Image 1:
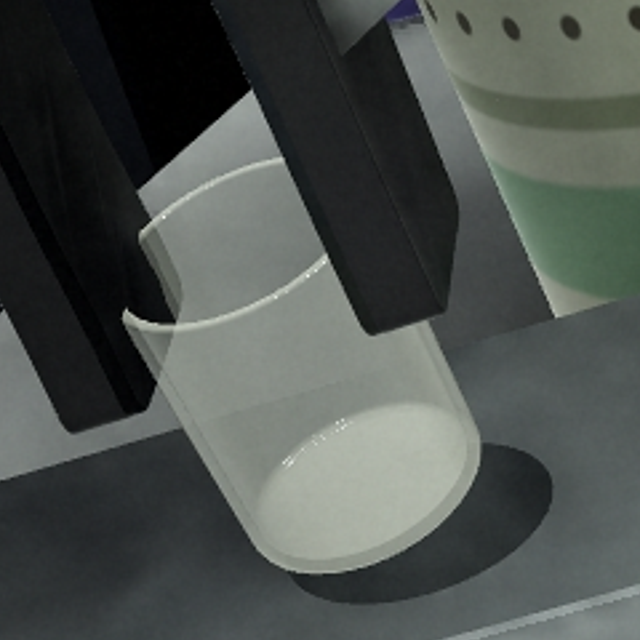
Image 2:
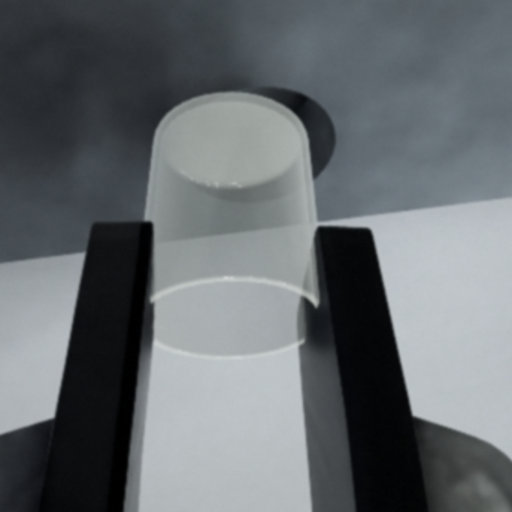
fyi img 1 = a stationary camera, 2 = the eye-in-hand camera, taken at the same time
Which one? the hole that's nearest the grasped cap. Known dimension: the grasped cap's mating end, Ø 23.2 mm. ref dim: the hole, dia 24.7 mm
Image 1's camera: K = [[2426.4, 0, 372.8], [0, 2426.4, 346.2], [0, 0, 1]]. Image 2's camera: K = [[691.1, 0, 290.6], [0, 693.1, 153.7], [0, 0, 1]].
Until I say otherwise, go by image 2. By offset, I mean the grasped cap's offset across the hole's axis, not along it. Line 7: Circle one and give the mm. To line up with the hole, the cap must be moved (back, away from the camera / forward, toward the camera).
Back, away from the camera, 4 mm
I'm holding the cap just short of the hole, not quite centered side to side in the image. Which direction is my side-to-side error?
Leftward.
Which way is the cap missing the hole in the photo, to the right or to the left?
It's missing it to the left.
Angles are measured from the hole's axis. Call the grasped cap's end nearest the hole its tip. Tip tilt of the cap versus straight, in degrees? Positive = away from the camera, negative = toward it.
-7°
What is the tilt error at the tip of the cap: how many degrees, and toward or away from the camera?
7° toward the camera
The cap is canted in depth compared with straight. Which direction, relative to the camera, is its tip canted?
Toward the camera
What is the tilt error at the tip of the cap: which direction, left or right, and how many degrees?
Right, 6°
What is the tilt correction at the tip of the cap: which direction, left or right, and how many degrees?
Left, 6°
